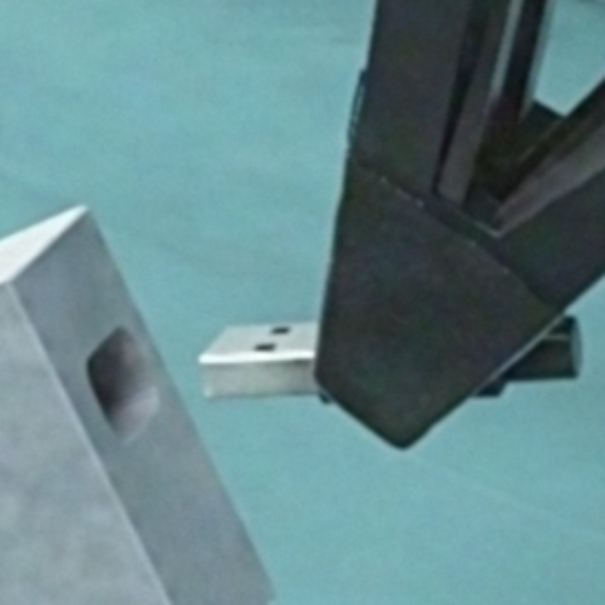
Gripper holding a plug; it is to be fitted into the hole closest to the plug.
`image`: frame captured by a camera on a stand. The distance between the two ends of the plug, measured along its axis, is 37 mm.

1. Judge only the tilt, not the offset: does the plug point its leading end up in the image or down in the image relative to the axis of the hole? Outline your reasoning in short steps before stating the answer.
Leading end at (217, 362)
30 mm back along its center line: (508, 350)
If it were straight, that would be at (482, 254)
The difference has a component of 98.7 px down in the image
At about 10.14 px/mm, that's 98.7 / 10.14 = 9.7 mm
Its back end leans asin(9.7 / 30) = 19° that way, so its leading end points up in the image
So: Up
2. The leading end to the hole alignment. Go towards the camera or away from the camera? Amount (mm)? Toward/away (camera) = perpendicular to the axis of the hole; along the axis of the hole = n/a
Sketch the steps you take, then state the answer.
Leading end at (217, 362), hole at (123, 384)
Gap along the axis ≈ 13.9 mm
Pushed straight in, it lands at (100, 410)
Its miss has a component of 31.6 px towards the camera
Scale that way ≈ 3.55 px/mm
Offset = 31.6 / 3.55 = 8.9 mm
So: 8.9 mm away
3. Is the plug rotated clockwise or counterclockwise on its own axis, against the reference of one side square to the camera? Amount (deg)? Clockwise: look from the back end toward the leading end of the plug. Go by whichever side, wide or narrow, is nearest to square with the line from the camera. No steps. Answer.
15° counterclockwise
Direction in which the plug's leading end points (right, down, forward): [-0.97, 0.02, 0.24]
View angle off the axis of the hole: 69°
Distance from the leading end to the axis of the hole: 9.0 mm
